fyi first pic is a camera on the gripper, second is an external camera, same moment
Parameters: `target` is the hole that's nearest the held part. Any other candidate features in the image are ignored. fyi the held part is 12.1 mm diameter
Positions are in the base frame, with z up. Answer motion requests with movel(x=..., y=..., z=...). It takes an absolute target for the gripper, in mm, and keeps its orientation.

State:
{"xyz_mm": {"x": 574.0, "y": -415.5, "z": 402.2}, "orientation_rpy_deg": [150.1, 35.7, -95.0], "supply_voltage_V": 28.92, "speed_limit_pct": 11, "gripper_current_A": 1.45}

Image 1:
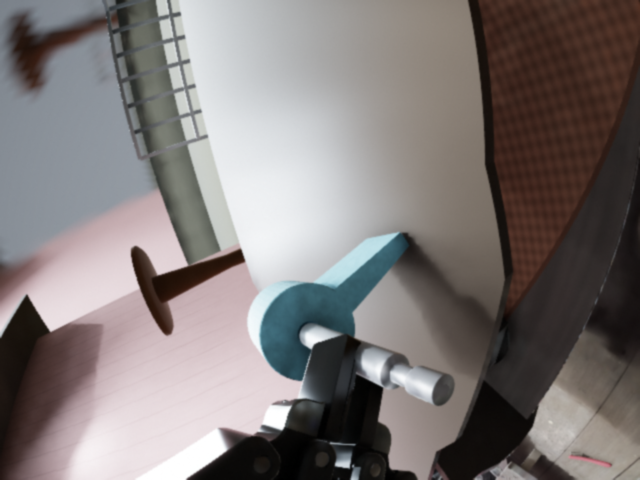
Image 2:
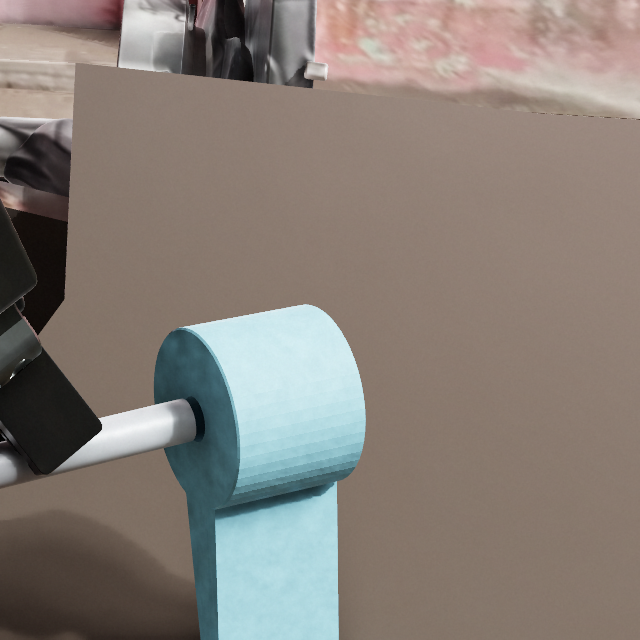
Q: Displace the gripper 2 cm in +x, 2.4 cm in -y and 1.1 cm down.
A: movel(x=594.0, y=-439.5, z=391.2)
